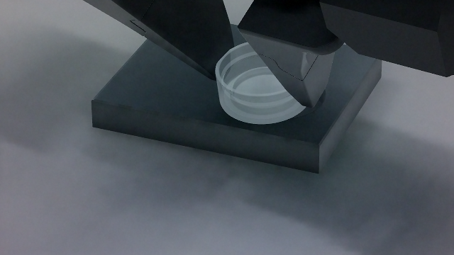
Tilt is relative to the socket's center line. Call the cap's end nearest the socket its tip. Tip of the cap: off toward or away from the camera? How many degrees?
Away, 6°
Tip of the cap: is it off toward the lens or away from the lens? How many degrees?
Away from the lens, 6°
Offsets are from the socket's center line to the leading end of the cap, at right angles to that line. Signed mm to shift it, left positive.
-3.2 mm
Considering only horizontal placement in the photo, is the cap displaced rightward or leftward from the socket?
It's displaced leftward.
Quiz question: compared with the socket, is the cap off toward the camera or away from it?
Toward it
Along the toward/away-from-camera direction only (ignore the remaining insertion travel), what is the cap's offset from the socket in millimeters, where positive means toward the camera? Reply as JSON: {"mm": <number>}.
{"mm": 8.6}
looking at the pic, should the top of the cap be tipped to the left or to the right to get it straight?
right
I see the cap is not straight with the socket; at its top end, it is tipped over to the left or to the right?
It is tipped to the left.
